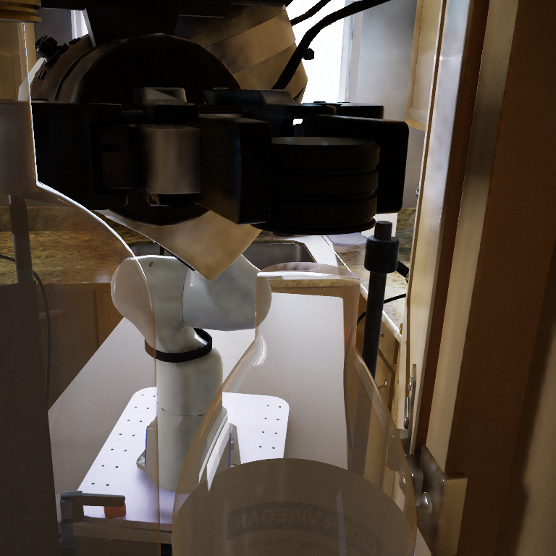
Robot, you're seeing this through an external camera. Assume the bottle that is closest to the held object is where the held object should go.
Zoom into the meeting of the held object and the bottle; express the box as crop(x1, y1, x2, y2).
crop(180, 110, 460, 390)
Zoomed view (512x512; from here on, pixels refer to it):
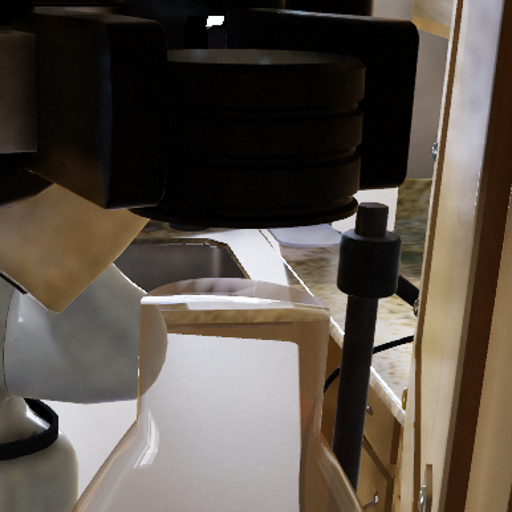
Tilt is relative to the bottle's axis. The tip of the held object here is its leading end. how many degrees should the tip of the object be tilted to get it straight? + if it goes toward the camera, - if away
-4°
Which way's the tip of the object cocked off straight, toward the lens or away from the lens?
Toward
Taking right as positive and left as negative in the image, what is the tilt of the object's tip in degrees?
2°
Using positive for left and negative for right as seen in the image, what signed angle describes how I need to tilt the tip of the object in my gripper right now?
2°
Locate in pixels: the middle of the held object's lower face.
(240, 206)
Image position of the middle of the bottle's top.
(235, 307)
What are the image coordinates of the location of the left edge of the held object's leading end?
(124, 203)
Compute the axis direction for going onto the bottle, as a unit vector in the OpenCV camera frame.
[-0.04, 0.94, 0.33]
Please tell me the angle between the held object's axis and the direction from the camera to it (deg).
79 degrees
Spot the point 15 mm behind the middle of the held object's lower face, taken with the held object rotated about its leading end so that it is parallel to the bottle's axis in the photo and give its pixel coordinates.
(247, 88)
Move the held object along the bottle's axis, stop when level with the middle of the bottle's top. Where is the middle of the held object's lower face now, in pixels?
(234, 307)
